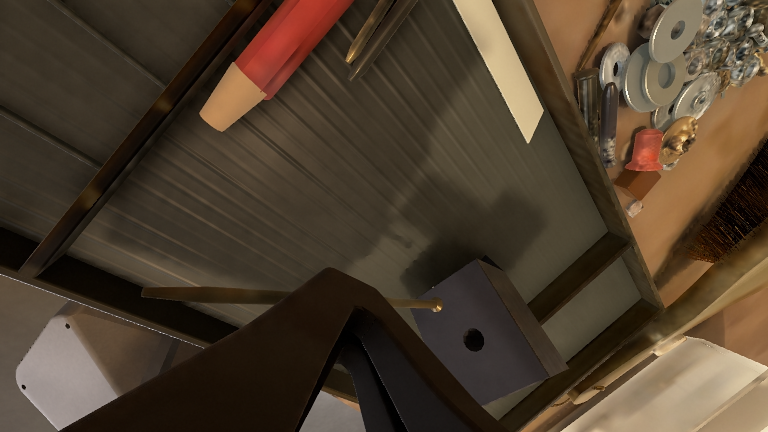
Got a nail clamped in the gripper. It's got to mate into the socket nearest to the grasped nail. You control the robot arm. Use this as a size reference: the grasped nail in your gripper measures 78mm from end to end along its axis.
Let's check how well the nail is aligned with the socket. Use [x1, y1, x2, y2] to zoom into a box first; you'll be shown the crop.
[380, 240, 510, 370]
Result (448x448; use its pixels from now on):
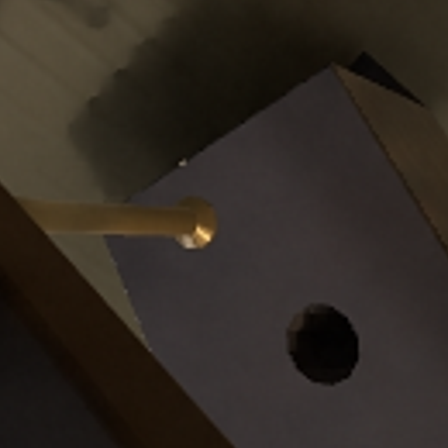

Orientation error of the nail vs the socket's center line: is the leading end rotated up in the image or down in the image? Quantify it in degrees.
3.2 degrees up

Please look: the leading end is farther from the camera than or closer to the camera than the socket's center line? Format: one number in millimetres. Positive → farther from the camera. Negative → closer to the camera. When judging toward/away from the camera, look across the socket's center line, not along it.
7.8

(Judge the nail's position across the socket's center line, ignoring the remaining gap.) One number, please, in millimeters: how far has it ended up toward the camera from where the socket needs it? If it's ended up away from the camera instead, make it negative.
-7.8 mm

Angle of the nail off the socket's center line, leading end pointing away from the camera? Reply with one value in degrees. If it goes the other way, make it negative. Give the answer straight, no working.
-1.2

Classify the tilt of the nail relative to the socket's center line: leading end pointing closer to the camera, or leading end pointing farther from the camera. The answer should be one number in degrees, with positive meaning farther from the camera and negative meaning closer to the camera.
-1.2
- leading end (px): [198, 222]
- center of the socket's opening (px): [322, 344]
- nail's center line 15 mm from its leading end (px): [107, 218]
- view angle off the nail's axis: 30.2 degrees
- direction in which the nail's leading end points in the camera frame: [0.64, 0.24, 0.73]
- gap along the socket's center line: 9.9 mm
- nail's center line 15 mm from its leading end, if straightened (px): [110, 208]
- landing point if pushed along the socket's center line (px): [246, 230]
